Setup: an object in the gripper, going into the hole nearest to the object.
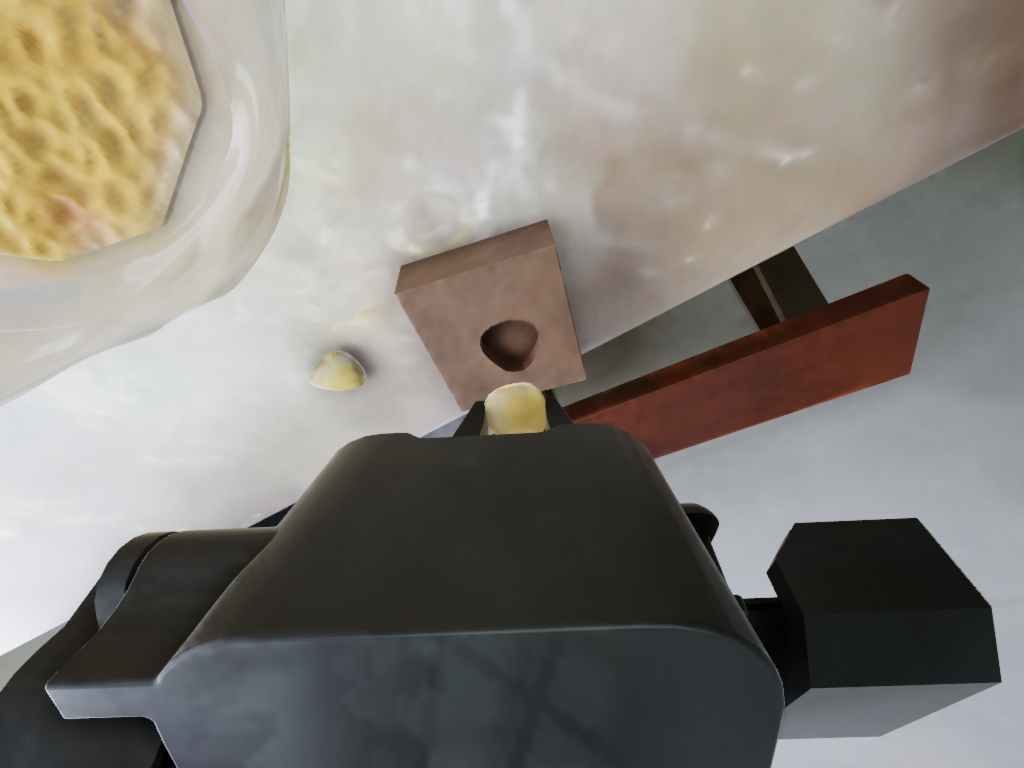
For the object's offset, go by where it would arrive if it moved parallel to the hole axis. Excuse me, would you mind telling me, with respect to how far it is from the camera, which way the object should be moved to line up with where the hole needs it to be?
Nearer the camera
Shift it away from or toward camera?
Toward
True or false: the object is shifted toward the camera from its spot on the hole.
False
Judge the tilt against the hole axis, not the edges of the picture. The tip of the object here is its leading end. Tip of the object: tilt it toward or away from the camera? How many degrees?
Toward, 12°
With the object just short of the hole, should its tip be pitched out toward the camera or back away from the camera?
Out toward the camera
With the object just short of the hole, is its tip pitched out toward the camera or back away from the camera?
Back away from the camera
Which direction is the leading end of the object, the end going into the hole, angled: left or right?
right
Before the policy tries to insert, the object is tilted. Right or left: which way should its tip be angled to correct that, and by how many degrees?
Left, 2 degrees
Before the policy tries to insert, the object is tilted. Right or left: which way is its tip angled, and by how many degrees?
Right, 2 degrees
